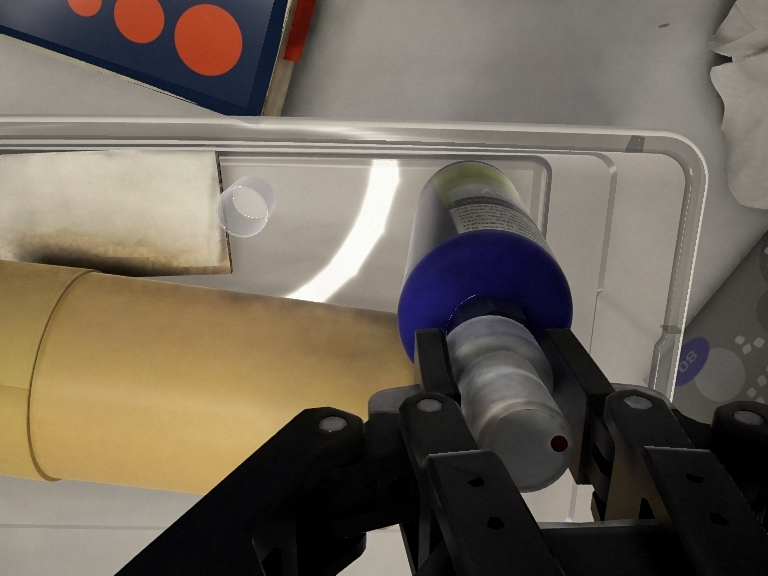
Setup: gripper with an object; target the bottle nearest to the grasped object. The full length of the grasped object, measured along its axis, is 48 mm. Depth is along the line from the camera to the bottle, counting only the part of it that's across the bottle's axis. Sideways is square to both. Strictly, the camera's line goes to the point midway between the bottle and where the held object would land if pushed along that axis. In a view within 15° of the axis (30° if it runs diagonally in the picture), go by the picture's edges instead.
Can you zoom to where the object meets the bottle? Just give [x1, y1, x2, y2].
[330, 266, 640, 576]
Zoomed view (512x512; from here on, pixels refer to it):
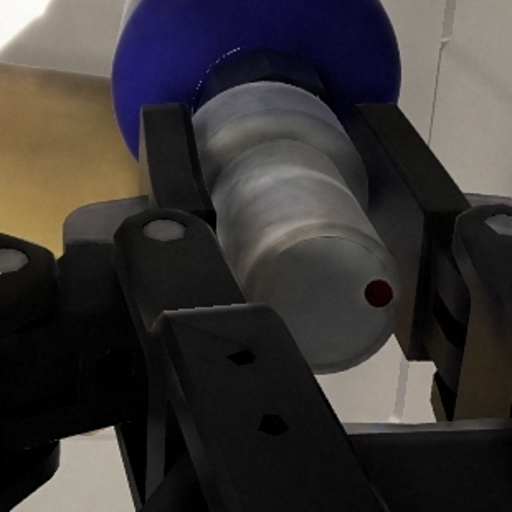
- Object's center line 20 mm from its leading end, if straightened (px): (283,229)
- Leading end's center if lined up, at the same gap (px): (276,145)
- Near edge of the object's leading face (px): (231,86)
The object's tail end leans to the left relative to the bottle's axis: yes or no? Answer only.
No
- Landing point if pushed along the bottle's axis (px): (259,160)
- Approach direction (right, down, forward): [0.00, -0.33, 0.95]
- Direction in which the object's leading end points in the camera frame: [-0.03, -0.21, 0.98]
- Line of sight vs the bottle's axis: 26°
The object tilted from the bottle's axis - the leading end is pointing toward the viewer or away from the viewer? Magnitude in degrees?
Away, 6°
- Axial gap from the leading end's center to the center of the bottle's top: 2.2 mm
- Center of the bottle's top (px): (273,139)
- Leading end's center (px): (261,166)
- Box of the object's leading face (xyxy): [173, 81, 349, 249]
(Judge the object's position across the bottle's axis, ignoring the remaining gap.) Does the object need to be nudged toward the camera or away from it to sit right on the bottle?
Toward it
